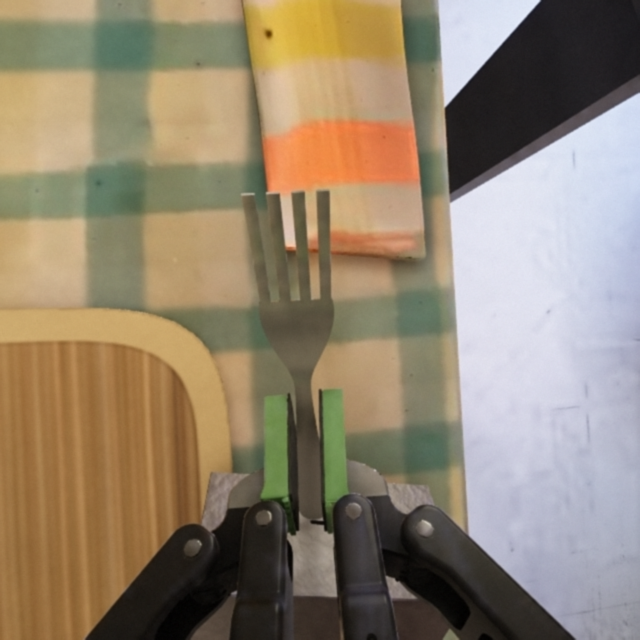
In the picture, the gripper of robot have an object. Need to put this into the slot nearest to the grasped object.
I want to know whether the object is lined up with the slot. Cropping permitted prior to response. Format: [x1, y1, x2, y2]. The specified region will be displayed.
[270, 440, 380, 550]
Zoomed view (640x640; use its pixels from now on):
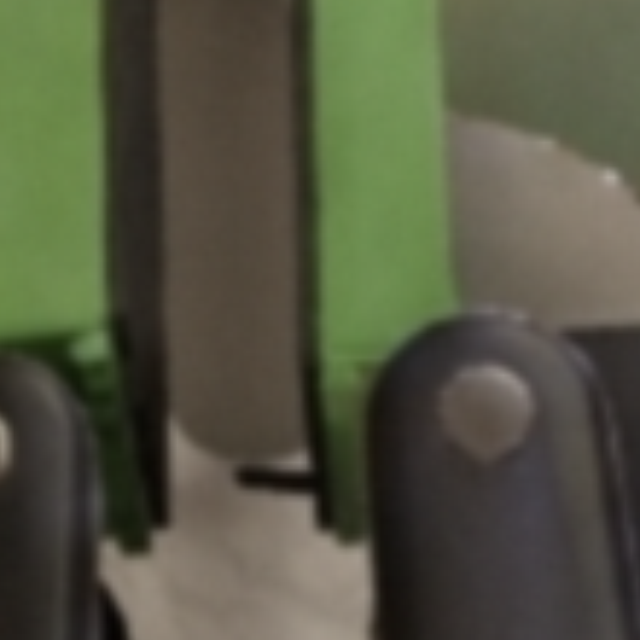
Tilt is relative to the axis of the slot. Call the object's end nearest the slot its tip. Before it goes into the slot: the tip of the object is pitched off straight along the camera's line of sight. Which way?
Away from the lens
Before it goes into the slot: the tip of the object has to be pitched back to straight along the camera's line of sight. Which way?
Toward the lens
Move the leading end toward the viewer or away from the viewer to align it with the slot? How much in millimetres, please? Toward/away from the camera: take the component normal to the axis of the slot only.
away, 1.9 mm
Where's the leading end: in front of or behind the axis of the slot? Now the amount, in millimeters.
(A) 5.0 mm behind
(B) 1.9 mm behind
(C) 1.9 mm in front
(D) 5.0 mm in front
C
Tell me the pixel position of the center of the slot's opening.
(328, 484)
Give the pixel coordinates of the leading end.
(263, 458)
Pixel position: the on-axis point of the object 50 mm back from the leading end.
(235, 144)
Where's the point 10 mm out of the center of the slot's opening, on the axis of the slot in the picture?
(348, 410)
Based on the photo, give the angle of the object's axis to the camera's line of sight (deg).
25°
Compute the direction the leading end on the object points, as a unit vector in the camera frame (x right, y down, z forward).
[0.03, 0.76, 0.65]
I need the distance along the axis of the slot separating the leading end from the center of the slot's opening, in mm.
3.2 mm
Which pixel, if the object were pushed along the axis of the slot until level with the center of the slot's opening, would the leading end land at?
(257, 481)
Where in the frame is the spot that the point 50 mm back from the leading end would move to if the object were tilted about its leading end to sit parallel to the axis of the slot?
(369, 45)
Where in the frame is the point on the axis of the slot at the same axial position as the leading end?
(334, 460)
